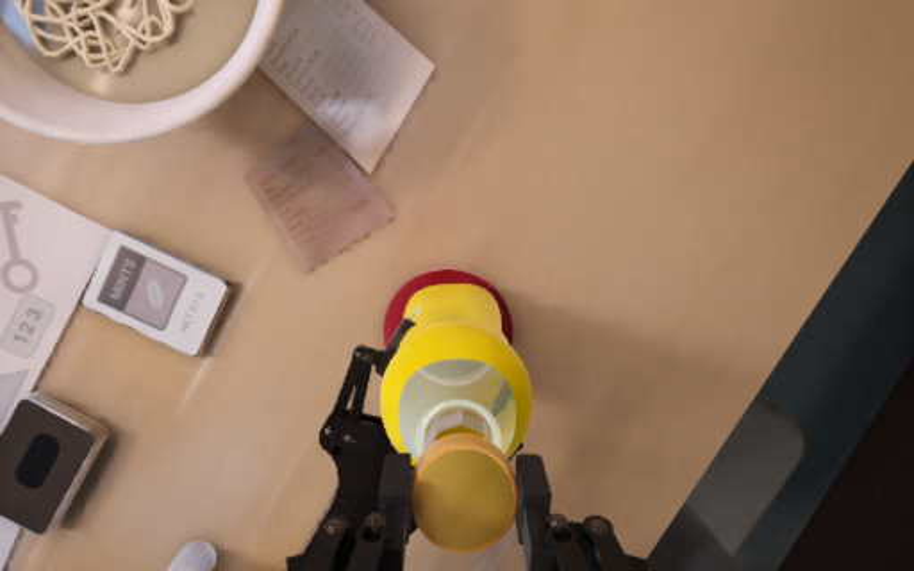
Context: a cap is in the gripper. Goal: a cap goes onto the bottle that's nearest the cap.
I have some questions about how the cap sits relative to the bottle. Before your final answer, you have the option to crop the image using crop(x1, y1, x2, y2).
crop(350, 341, 580, 571)
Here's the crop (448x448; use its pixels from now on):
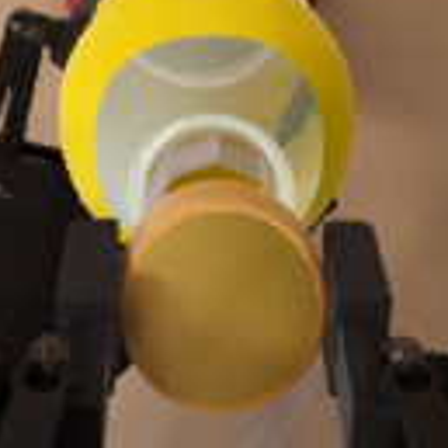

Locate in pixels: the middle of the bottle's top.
(213, 225)

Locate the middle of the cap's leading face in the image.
(219, 280)

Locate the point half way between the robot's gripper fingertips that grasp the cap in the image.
(221, 279)

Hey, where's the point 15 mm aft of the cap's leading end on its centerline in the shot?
(223, 305)

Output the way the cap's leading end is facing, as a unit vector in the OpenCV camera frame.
[-0.03, 0.08, 1.00]

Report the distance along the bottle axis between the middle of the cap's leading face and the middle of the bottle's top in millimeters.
27.9 mm

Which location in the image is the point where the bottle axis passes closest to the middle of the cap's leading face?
(217, 297)

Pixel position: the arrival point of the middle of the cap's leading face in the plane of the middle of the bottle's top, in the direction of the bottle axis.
(214, 210)

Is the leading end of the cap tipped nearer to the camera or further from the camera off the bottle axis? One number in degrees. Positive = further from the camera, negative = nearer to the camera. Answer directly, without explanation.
12

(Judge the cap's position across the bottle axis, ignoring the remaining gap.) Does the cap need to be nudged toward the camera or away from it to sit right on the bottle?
Away from it

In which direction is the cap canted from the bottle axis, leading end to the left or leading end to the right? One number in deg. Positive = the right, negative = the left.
-1
